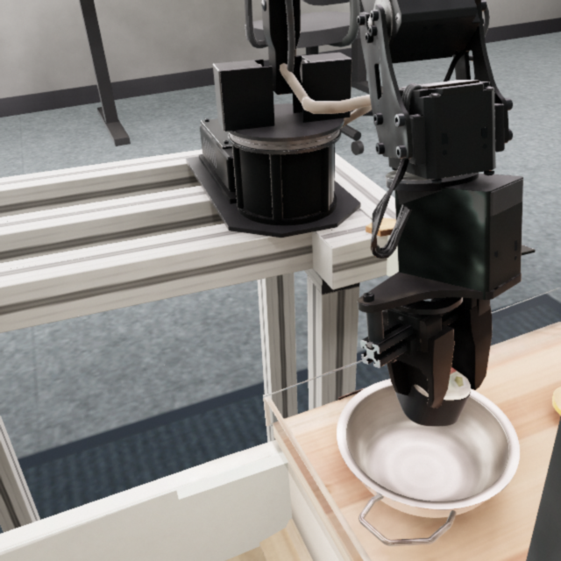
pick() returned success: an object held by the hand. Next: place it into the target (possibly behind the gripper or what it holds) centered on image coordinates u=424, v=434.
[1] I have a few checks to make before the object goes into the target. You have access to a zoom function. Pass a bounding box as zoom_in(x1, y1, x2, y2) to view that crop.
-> zoom_in(260, 271, 550, 561)
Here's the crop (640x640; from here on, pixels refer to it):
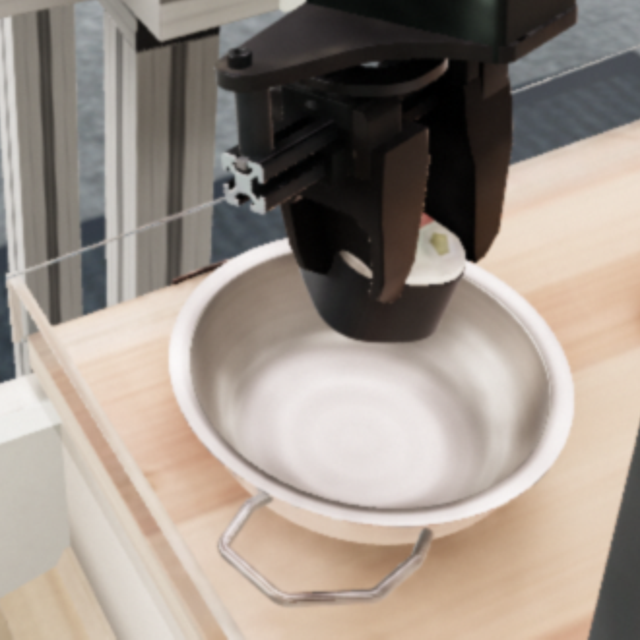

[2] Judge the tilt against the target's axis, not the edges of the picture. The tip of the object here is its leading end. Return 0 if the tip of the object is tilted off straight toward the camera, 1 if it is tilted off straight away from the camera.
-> 1

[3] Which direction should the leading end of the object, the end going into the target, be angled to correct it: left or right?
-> right

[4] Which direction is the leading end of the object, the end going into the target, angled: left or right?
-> left
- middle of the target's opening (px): (363, 360)
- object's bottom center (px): (367, 290)
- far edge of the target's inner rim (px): (373, 245)
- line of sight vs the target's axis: 44.7°
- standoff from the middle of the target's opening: 23.0 mm
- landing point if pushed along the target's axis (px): (361, 361)
